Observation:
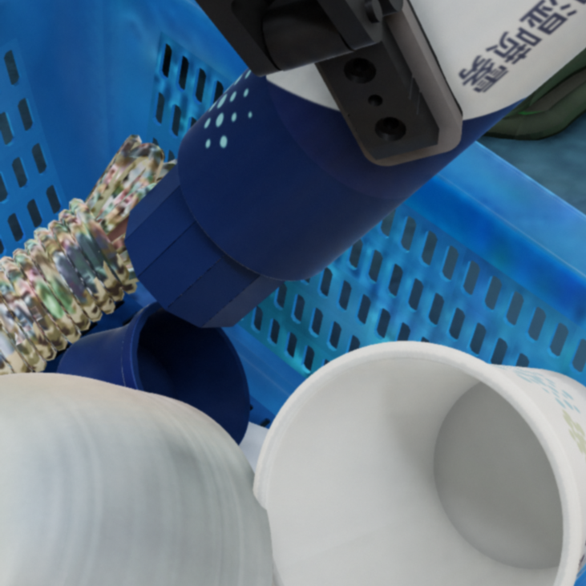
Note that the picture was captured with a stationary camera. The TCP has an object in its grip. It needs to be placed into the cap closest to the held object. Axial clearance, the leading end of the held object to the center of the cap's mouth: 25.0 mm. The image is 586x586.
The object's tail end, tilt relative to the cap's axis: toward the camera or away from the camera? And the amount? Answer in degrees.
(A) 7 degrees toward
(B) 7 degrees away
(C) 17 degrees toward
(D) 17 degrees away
A

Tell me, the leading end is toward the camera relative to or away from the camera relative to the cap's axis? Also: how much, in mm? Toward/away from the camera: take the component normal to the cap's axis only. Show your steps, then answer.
Leading end at x=191, y=260, cap at x=192, y=377
Gap along the axis ≈ 25.0 mm
Pushed straight in, it lands at x=126, y=293
Its miss has a component of 23.9 px toward the camera
Scale that way ≈ 2.29 px/mm
Offset = 23.9 / 2.29 = 10.4 mm
=> Toward, 10.4 mm

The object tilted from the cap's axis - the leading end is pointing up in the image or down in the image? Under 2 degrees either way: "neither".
Down

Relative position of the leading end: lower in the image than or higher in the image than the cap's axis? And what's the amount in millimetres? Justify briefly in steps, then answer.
Leading end at x=191, y=260, cap at x=192, y=377
Gap along the axis ≈ 25.0 mm
Pushed straight in, it lands at x=126, y=293
Its miss has a component of 104.7 px up in the image
Scale that way ≈ 3.61 px/mm
Offset = 104.7 / 3.61 = 29.0 mm
=> Higher, 29.0 mm

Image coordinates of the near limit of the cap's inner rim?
x=147, y=401

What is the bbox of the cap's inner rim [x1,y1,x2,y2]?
[137, 305, 244, 451]

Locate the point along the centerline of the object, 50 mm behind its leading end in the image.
x=302, y=156

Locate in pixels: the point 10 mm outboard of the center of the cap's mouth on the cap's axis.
x=218, y=366

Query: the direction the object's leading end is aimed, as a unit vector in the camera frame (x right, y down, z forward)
[-0.59, 0.49, 0.64]

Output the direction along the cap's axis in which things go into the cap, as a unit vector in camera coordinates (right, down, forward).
[-0.76, 0.34, 0.56]

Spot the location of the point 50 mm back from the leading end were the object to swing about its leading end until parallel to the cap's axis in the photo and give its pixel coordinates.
x=336, y=188

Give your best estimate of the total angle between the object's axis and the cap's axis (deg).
14 degrees
